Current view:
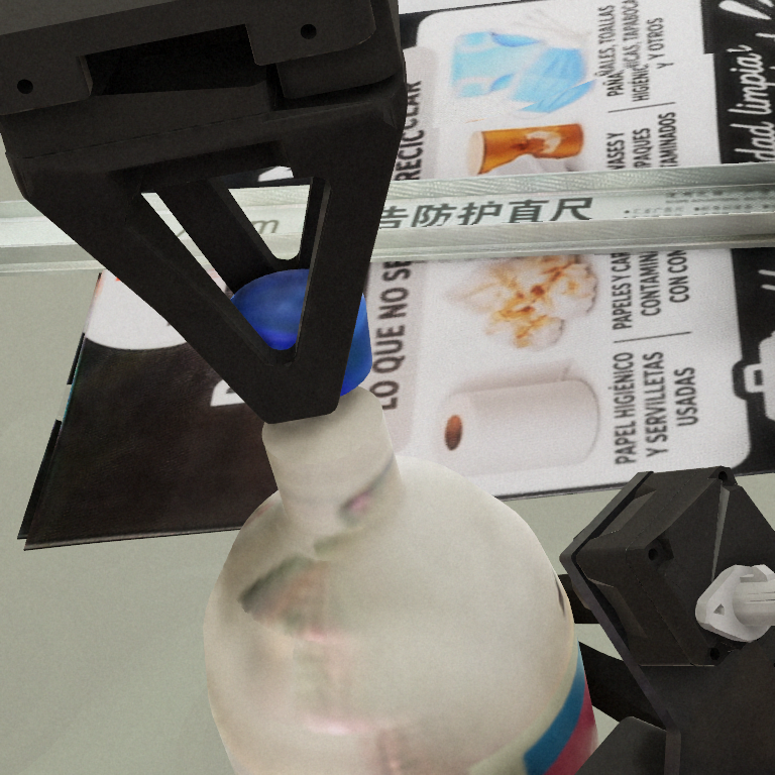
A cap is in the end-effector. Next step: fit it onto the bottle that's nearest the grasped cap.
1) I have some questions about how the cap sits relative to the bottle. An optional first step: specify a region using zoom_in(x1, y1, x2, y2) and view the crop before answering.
zoom_in(180, 290, 430, 540)
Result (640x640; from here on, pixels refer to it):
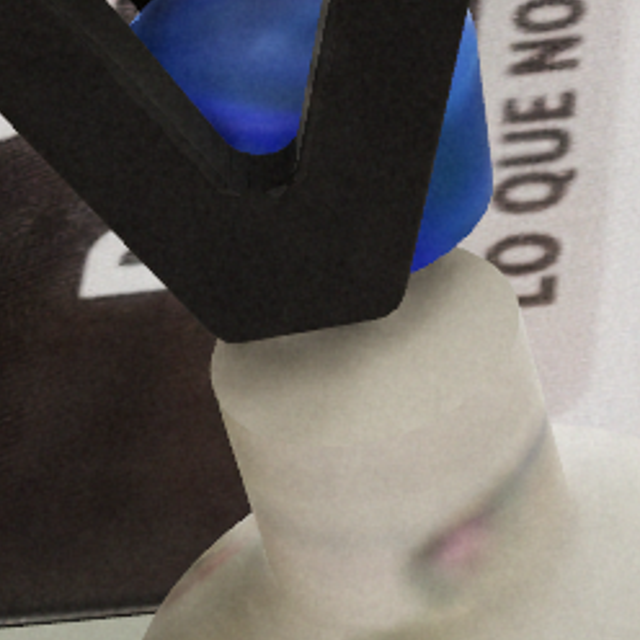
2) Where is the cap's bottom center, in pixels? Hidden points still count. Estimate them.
x=312, y=198
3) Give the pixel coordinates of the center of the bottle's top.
x=364, y=340
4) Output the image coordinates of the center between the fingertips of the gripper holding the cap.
x=312, y=210
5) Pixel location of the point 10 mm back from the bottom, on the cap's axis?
x=296, y=88
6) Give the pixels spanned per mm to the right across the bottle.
13.1
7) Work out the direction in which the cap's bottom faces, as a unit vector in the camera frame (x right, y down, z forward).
[0.10, 0.83, 0.55]
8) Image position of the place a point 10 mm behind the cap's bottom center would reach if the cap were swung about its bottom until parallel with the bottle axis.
x=282, y=97
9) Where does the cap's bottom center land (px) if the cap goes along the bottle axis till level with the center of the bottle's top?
x=326, y=245
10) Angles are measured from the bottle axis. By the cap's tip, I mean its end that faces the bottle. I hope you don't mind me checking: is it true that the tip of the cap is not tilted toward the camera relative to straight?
No
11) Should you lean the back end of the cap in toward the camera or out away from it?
toward
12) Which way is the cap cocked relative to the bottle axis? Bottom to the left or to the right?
Left
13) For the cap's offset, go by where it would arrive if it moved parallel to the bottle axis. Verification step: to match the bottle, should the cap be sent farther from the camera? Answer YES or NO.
NO
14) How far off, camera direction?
13 mm too far from the camera.
